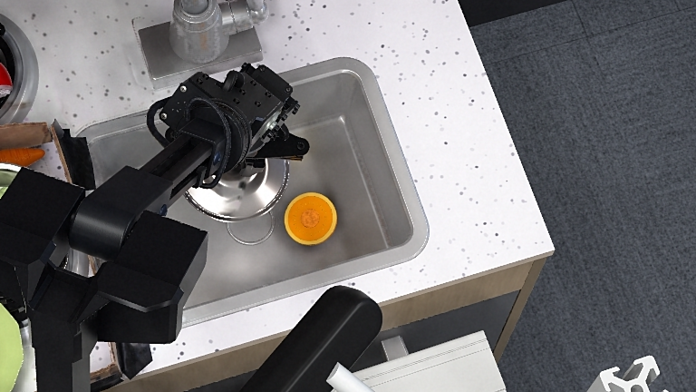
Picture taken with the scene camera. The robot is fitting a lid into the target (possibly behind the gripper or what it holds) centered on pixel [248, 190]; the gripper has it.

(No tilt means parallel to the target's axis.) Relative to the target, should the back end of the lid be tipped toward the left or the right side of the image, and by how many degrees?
Toward the left side, 7 degrees
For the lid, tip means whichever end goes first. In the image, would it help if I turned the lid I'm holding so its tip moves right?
Yes
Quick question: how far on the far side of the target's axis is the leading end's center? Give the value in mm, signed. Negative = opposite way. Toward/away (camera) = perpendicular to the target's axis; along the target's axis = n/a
+17
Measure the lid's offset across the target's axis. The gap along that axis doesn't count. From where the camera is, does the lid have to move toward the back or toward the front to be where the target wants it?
front
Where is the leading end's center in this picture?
[232, 167]
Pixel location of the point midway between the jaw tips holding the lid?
[231, 159]
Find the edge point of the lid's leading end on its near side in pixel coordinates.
[236, 218]
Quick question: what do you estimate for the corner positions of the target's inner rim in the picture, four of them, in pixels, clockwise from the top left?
[80, 142], [355, 66], [418, 240], [132, 324]
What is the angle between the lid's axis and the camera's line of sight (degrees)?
19
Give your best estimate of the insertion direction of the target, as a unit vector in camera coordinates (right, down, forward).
[-0.03, 0.37, 0.93]
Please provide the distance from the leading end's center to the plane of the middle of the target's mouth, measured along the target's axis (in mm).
7
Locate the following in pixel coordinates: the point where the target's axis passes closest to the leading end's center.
[247, 187]
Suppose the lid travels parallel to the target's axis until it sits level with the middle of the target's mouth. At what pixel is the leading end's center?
[232, 171]
